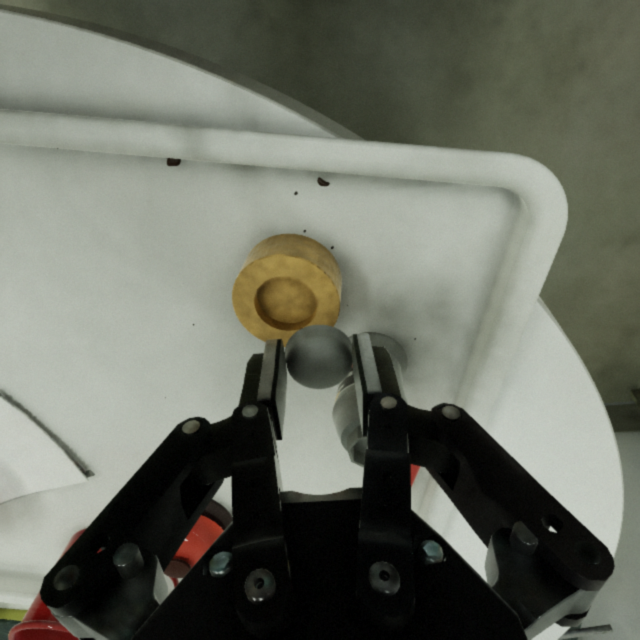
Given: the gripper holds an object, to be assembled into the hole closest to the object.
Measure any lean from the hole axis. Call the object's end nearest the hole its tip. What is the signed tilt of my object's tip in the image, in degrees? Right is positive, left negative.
-6°
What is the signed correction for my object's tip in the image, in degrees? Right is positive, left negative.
6°
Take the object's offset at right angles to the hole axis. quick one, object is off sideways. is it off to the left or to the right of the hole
to the right
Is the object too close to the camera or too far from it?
Too far
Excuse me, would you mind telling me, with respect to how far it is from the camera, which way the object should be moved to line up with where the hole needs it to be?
Nearer the camera
